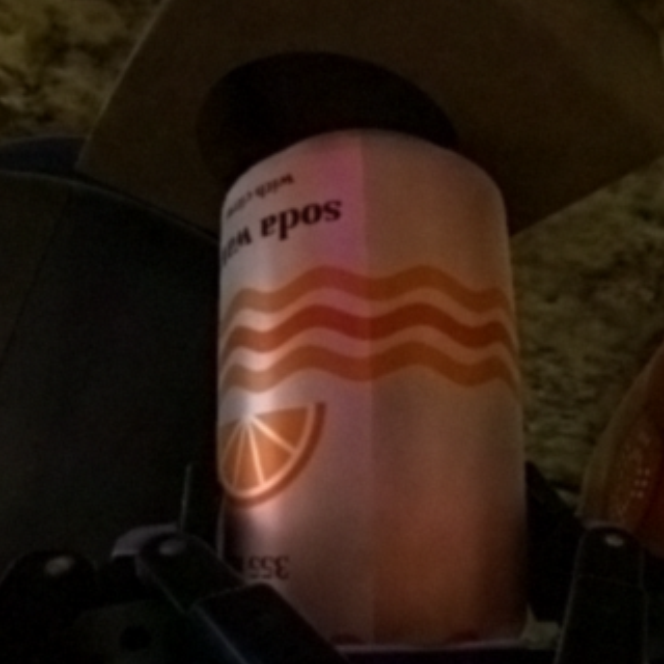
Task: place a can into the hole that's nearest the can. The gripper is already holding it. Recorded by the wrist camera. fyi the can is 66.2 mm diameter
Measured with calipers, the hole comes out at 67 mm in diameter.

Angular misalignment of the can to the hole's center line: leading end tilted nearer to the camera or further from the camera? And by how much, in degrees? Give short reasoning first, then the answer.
If it were straight, the can would be seen about 49° from end-on
It's seen about 61° from end-on
Its rear end leans 61 - 49 = 12° further from the camera, so its leading end points nearer to the camera
Final answer: nearer, 12°

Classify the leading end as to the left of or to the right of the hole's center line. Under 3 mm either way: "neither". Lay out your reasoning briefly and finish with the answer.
Leading end at (361,179), hole at (327,155)
Gap along the axis ≈ 7.0 mm
Pushed straight in, it lands at (365,158)
Its miss has a component of 38.3 px to the right
Scale that way ≈ 4.07 px/mm
Offset = 38.3 / 4.07 = 9.4 mm
Final answer: right

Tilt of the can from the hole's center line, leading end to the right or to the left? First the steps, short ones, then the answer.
Leading end at (361,179)
50 mm back along its center line: (369,378)
If it were straight, that would be at (325,357)
The difference has a component of 49.9 px to the right
At about 4.66 px/mm, that's 49.9 / 4.66 = 10.7 mm
Its rear end leans asin(10.7 / 50) = 12° that way, so its leading end points to the left
Final answer: left

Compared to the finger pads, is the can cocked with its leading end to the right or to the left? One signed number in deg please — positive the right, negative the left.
0

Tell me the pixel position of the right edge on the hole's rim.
(458,186)

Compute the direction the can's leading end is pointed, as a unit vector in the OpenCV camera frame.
[0.00, -0.99, 0.11]
